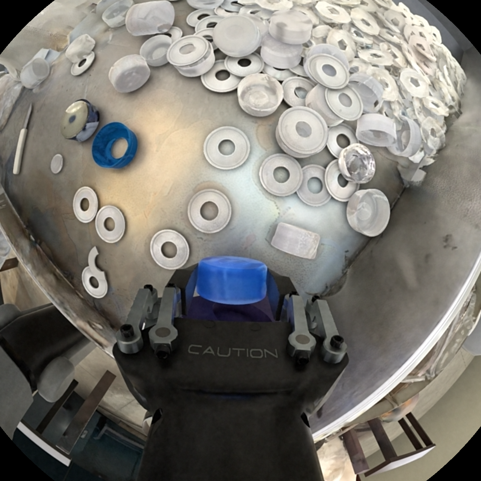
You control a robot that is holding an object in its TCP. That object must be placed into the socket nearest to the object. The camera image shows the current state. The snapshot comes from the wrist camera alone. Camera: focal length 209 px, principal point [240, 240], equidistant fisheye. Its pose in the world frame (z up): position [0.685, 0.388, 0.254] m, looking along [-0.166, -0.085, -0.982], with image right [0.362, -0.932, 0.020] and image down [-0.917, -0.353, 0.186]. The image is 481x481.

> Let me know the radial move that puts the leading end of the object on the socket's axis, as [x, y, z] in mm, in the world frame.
[0.2, -20.9, -7.7]
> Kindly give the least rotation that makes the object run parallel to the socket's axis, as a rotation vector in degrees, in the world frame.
[0, -5, -16]
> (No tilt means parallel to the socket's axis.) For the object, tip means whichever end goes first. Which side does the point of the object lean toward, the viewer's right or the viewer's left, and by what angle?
The viewer's right, 16.6°
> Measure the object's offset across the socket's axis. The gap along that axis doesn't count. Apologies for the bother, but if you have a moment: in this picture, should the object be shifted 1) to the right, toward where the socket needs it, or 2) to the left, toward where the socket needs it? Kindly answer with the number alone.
1
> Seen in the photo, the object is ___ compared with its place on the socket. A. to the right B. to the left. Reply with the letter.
B
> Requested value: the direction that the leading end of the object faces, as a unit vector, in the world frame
[-0.95, -0.28, 0.09]
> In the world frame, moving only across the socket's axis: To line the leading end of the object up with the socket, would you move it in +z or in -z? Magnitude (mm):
-z, 7.7 mm
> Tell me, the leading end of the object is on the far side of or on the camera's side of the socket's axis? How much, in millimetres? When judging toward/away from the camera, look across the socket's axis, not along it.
camera's side, 11.5 mm
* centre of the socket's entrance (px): [243, 316]
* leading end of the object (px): [230, 291]
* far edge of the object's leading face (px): [236, 281]
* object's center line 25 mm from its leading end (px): [233, 261]
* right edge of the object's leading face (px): [265, 295]
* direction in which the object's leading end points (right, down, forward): [-0.08, 0.99, 0.09]
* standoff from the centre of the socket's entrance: 23.6 mm
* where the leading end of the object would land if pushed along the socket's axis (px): [221, 313]
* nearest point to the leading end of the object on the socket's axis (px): [253, 294]
